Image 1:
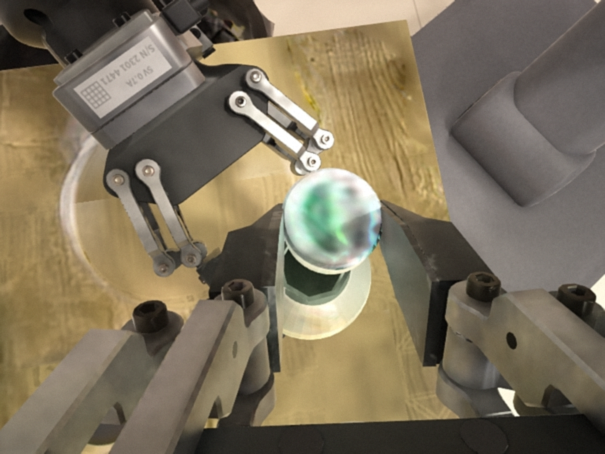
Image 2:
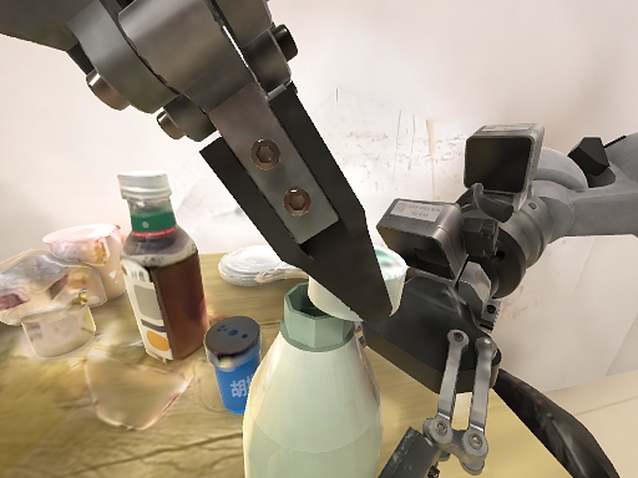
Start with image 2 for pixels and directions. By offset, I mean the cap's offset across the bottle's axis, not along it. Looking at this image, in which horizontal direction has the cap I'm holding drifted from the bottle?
To the right.
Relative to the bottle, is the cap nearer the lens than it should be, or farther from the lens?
Nearer
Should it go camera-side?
No.
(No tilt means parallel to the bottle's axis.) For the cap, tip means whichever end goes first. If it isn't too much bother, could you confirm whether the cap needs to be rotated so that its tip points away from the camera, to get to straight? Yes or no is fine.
Yes
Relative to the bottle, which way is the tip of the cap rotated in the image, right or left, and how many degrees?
Left, 2.9 degrees
